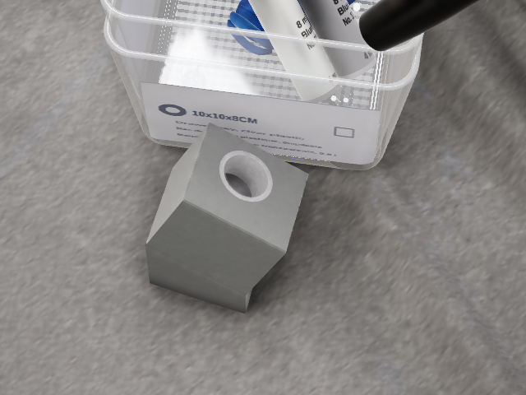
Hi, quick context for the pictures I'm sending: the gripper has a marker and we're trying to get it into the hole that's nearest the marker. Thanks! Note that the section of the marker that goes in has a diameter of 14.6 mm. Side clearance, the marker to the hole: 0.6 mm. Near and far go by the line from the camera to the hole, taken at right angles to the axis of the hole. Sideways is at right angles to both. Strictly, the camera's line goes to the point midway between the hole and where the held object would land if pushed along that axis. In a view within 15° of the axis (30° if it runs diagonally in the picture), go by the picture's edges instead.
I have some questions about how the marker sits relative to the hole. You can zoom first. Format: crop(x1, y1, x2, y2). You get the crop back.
crop(180, 0, 490, 310)
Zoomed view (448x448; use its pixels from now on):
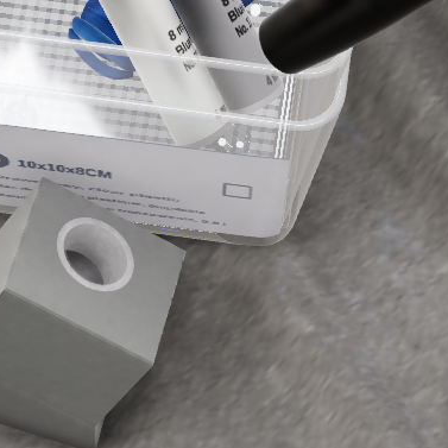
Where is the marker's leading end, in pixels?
[277, 47]
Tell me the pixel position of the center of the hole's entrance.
[95, 254]
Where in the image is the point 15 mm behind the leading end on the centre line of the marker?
[331, 16]
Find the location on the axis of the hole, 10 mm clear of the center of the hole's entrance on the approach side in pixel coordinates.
[115, 231]
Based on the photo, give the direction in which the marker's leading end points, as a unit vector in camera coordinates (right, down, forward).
[-0.69, 0.38, 0.62]
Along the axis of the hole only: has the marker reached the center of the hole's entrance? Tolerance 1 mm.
No
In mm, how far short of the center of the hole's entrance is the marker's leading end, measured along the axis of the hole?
81 mm
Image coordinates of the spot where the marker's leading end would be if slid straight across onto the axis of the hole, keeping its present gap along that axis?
[267, 55]
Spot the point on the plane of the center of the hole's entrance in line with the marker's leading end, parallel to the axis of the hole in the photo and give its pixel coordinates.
[105, 246]
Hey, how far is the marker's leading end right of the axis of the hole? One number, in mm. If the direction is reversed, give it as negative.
0
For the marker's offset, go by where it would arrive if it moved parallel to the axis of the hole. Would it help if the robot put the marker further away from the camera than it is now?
No
